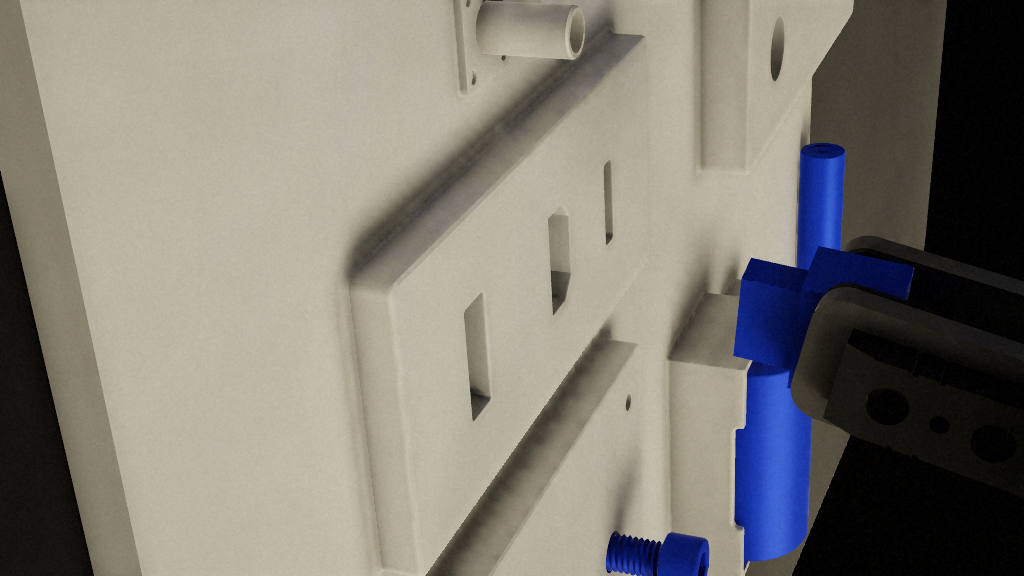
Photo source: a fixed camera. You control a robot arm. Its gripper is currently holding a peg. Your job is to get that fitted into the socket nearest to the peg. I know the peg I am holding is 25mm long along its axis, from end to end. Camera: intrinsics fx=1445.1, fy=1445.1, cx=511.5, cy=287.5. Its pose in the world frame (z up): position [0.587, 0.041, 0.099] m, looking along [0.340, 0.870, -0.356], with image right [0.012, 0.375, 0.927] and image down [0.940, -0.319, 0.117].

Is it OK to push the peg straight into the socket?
Not yet. Tilt the peg's tail end 6 degrees toward the top of the picture and 3 degrees nearer to the camera, pivoting on its leading end. Move the peg 4.4 mm toward the top of the picture and 3.0 mm further from the camera. Then guide it straight in.
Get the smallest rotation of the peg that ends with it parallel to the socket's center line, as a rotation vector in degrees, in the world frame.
[1, -7, 0]
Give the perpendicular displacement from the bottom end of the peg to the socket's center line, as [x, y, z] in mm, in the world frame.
[-3.1, 4.3, 0.0]
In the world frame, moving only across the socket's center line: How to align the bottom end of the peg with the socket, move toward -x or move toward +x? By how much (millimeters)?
-x, 3.1 mm
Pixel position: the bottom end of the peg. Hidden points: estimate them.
(743, 303)
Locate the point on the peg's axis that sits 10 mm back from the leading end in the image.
(802, 317)
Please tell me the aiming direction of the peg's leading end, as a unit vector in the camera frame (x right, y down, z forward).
[-0.93, -0.22, 0.30]
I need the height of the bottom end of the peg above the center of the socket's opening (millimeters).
34.0 mm
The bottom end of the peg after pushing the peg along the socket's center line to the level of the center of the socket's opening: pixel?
(552, 280)
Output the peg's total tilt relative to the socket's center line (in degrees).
7 degrees
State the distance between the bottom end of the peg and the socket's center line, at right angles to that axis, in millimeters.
5.3 mm
